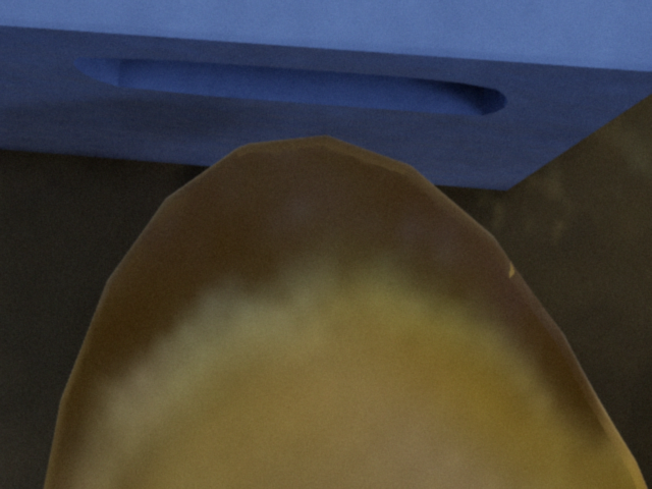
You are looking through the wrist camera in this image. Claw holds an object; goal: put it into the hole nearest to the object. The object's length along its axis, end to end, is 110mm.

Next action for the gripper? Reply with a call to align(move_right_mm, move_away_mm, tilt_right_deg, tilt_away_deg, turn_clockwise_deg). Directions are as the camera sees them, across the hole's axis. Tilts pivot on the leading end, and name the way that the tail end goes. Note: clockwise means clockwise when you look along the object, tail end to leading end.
align(-0.2, 2.6, -11, 0, 0)
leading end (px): (287, 140)
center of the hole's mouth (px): (290, 86)
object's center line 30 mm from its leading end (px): (316, 435)
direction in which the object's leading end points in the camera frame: [-0.10, -0.99, 0.03]
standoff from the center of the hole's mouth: 0.61 cm
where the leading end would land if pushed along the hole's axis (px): (292, 80)
